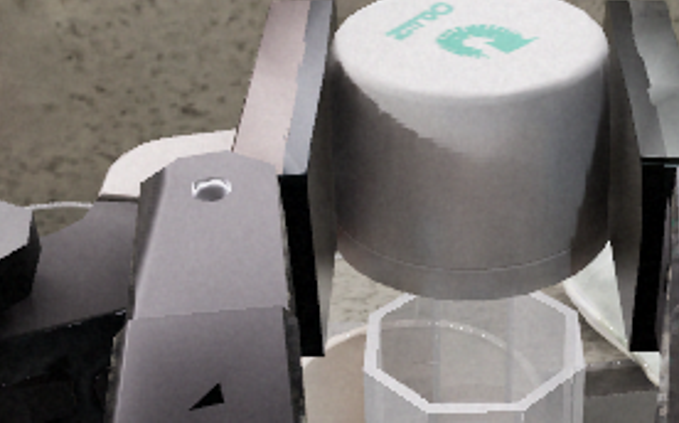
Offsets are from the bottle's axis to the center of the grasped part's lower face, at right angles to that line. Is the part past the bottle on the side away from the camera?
Yes
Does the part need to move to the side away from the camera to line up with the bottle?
No
